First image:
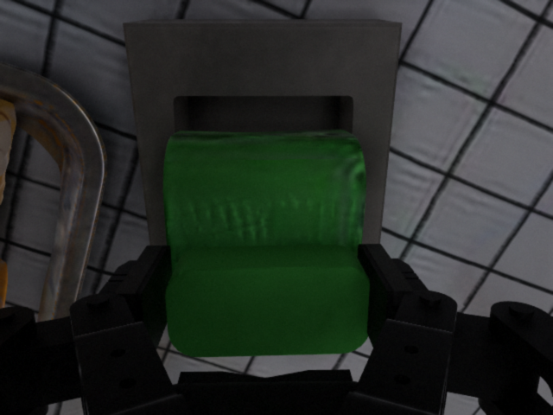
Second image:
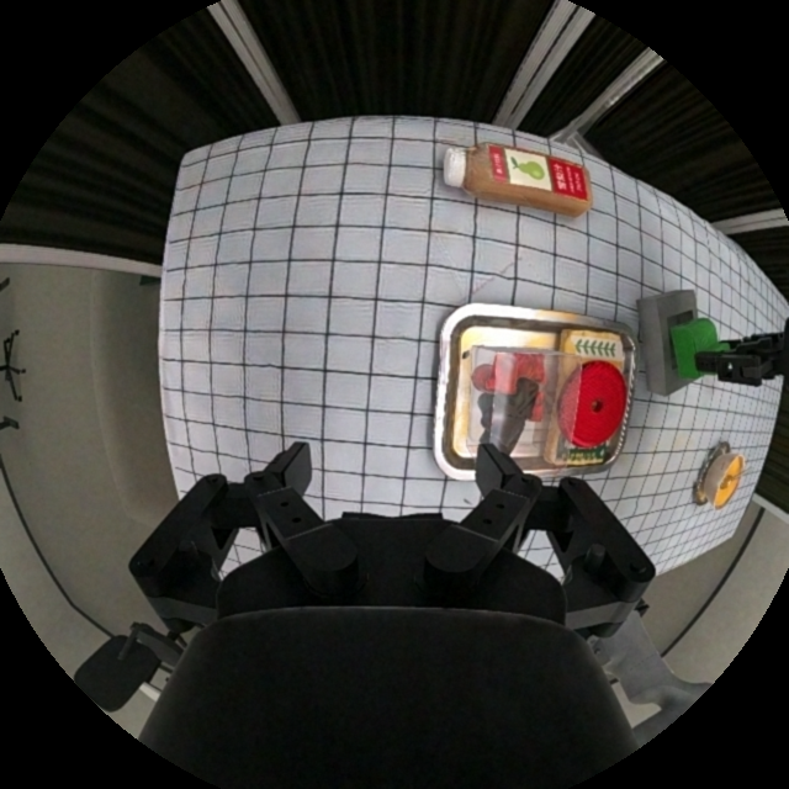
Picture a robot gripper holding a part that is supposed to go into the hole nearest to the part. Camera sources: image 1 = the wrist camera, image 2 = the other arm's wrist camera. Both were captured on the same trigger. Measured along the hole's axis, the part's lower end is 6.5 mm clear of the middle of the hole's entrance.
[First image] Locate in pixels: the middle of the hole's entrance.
(264, 180)
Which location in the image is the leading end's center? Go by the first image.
(262, 211)
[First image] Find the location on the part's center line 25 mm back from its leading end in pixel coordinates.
(262, 231)
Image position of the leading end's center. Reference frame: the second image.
(687, 347)
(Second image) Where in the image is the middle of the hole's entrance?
(683, 339)
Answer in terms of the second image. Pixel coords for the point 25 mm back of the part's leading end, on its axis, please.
(701, 346)
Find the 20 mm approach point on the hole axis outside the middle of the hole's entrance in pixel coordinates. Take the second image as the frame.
(694, 340)
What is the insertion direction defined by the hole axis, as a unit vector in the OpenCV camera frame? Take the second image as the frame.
[0.01, -0.22, 0.98]
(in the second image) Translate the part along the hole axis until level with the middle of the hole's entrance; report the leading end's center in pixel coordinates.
(683, 347)
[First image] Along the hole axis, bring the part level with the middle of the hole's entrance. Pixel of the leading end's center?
(262, 204)
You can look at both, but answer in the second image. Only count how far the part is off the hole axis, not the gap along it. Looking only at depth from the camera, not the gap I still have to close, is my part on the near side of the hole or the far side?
It's on the far side.
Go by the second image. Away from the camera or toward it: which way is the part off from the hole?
away
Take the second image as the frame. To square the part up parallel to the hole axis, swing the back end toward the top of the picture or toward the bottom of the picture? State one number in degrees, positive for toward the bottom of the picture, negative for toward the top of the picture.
8
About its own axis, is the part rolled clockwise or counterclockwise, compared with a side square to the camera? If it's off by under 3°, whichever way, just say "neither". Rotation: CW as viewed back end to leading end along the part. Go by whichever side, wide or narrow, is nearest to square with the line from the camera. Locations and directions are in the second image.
counterclockwise
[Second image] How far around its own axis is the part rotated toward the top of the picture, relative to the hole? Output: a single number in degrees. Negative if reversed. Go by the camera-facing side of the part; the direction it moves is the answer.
0
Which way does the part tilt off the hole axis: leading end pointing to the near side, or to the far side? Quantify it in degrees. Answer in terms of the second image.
1° to the far side
